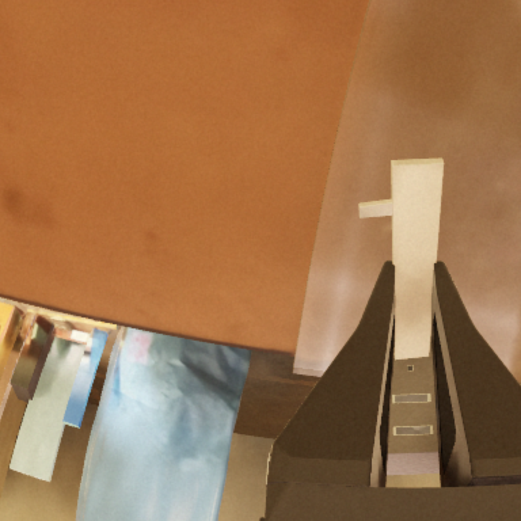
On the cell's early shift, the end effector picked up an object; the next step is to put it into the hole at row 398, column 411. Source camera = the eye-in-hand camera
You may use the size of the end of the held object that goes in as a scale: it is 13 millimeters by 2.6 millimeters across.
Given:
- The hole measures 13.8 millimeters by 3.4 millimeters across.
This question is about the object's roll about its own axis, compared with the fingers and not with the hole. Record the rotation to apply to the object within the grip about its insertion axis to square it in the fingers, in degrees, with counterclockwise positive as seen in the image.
-6°

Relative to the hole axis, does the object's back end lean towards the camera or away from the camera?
away

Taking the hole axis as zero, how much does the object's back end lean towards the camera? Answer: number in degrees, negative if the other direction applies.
-5

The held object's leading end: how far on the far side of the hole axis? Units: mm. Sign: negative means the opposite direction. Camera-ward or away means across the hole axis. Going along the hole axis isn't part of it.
6

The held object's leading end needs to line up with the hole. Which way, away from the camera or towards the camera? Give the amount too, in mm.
towards, 6 mm
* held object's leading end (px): (411, 355)
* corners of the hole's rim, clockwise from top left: (394, 395), (427, 394), (428, 401), (395, 402)
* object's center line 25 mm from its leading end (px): (412, 314)
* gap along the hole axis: 26 mm
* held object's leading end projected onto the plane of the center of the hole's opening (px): (411, 385)
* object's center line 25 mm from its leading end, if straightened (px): (411, 319)
